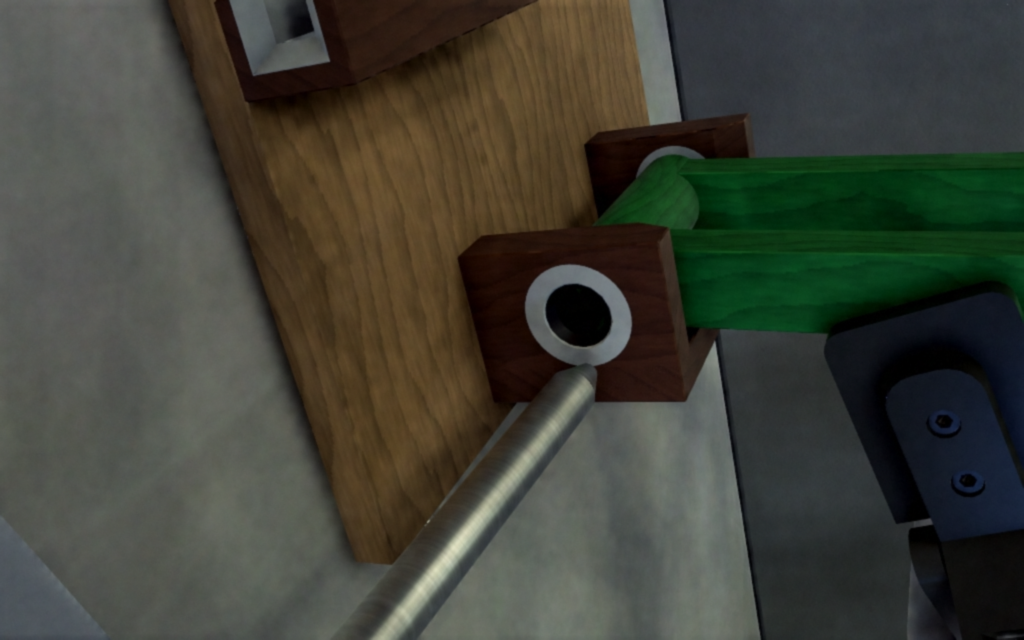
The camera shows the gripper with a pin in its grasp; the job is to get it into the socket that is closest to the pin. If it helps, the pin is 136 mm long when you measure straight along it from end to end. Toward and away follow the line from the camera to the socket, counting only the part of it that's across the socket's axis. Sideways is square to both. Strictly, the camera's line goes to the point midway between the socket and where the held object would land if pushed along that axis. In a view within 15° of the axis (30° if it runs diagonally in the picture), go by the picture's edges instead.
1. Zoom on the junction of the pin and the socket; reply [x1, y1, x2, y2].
[470, 240, 700, 470]
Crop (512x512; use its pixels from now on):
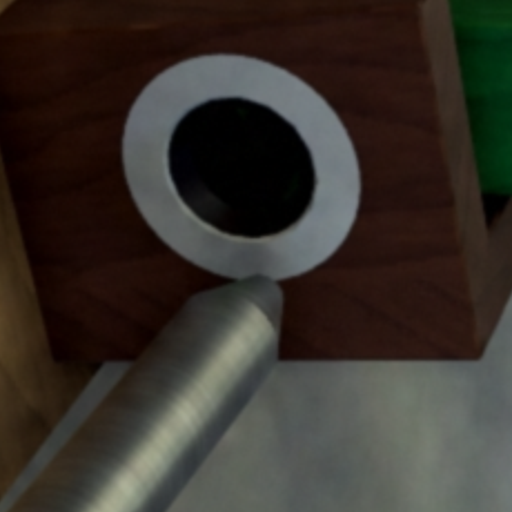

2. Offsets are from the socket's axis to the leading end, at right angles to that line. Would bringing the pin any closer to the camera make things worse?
No

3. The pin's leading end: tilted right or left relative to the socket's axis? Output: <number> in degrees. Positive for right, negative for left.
3

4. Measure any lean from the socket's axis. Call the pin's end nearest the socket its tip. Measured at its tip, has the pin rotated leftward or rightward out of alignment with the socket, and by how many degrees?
Rightward, 3°

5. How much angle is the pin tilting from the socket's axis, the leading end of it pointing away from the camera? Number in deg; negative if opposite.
-3
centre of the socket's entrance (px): [240, 168]
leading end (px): [264, 292]
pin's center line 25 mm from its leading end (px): [136, 451]
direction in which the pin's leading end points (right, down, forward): [0.45, -0.44, 0.78]
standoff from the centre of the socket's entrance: 3 mm
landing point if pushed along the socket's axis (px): [276, 274]
